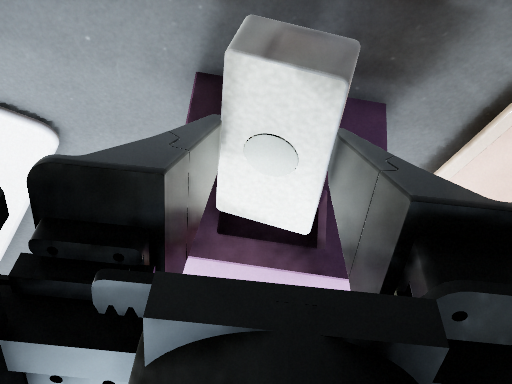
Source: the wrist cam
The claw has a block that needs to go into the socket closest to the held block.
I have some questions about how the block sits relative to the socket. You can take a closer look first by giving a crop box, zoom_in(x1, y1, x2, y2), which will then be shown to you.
zoom_in(130, 10, 420, 300)
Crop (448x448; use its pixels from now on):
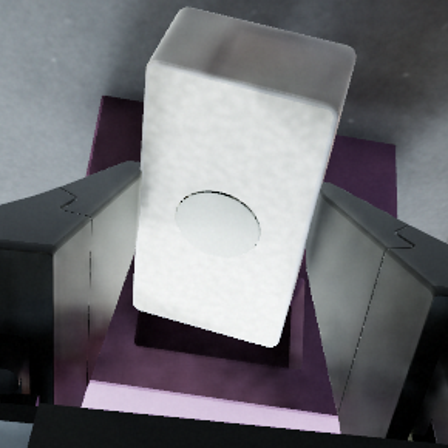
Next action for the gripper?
Swing the block's tail end 6° to the right and 11° toward the viewer, pivoting on its leading end. Turn it 12° anticlockwise, as seen from its tail end. Move the block 2.9 mm to the right. Then slide it straight in.
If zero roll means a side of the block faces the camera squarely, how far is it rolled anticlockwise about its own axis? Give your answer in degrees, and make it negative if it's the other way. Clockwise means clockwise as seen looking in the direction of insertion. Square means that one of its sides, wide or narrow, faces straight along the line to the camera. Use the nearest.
-8
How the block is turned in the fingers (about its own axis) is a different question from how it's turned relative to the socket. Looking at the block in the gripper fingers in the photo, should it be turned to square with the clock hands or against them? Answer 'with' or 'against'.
against
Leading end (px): (214, 298)
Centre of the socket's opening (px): (222, 310)
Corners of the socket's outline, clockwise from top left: (147, 253), (305, 278), (301, 370), (133, 345)
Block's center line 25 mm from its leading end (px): (226, 226)
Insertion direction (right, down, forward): [-0.14, 0.49, 0.86]
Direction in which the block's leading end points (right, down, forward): [-0.09, 0.66, 0.74]
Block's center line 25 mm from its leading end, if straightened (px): (232, 245)
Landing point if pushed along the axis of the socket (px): (211, 307)
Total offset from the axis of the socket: 2.9 mm
